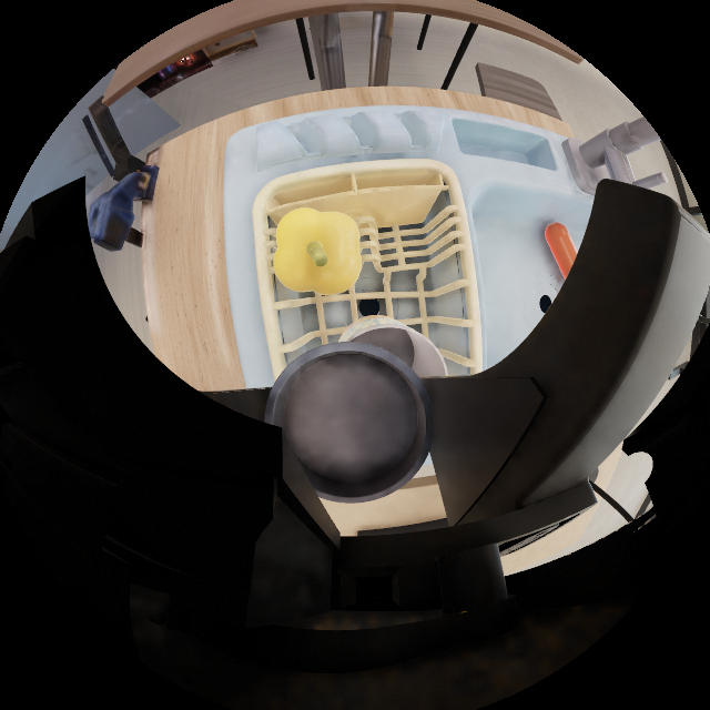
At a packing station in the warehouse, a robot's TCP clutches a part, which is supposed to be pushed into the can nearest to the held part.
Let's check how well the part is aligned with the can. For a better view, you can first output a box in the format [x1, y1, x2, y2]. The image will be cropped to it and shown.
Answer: [220, 260, 510, 550]
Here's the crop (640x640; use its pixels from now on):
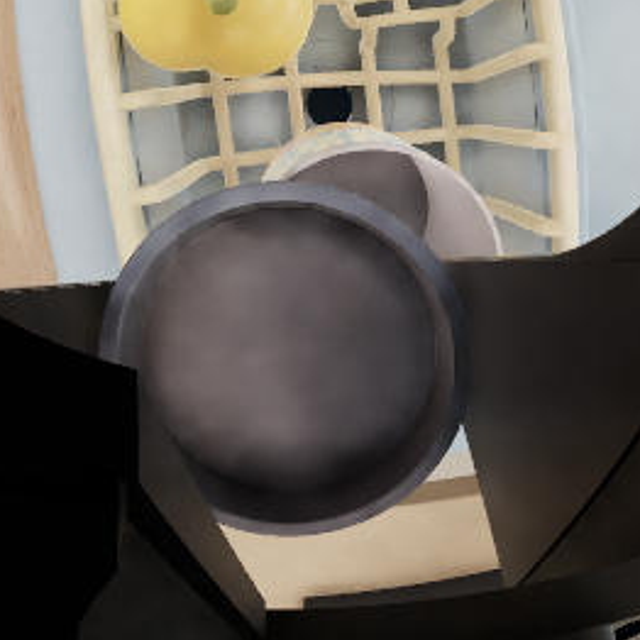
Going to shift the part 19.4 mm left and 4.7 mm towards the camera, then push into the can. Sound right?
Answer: No. That move goes the wrong way. Tilt the part's rear end 11 degrees away from the camera, pivoting on its leading end. Move the part 19.4 mm right and 4.7 mm towards the camera. Then guide it straight in.
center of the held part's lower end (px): [286, 357]
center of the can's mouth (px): [371, 283]
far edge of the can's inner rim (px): [383, 398]
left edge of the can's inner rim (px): [238, 302]
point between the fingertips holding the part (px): [283, 288]
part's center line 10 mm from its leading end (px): [282, 373]
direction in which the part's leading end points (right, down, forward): [0.04, -0.02, 1.00]
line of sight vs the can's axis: 21 degrees
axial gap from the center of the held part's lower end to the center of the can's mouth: 21.4 mm
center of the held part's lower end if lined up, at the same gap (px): [385, 321]
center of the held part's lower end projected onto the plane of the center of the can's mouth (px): [288, 315]
